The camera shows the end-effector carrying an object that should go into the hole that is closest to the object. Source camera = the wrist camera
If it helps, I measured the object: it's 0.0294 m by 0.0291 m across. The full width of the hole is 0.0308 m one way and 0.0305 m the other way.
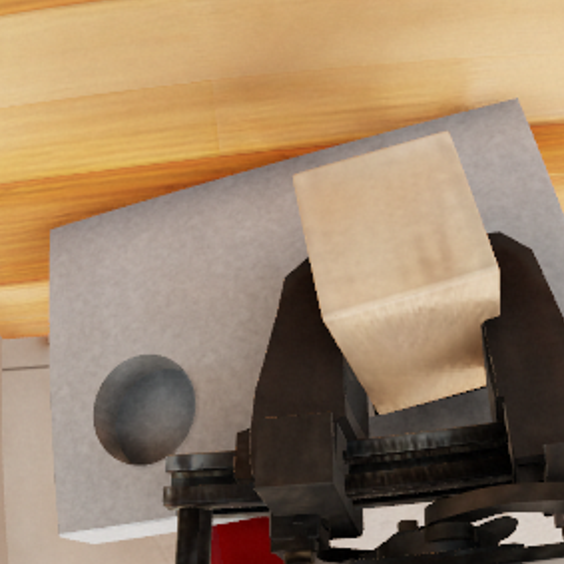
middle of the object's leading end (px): (424, 343)
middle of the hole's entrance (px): (416, 343)
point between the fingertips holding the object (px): (412, 276)
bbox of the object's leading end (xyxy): [352, 273, 500, 416]
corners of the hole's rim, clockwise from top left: (344, 303), (460, 272), (493, 385), (368, 417)
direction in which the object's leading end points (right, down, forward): [0.14, 0.48, 0.86]
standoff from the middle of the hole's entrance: 3.1 mm
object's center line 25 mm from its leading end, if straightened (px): (411, 304)
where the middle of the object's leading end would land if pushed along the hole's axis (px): (425, 347)
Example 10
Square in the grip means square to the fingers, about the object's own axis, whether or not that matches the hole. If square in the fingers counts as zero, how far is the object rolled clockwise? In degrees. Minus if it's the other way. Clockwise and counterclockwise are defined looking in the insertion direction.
-9
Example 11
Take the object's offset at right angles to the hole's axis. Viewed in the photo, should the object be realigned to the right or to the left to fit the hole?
Left
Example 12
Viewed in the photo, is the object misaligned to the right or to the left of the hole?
Right
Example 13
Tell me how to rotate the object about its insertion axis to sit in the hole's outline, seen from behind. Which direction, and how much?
Clockwise, 2 degrees
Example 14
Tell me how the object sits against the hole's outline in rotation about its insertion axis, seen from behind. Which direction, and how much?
Counterclockwise, 2 degrees
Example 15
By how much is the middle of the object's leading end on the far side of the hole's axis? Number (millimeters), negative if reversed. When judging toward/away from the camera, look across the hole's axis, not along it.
-1.8
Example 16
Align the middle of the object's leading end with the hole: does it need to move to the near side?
no
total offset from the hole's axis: 2.5 mm
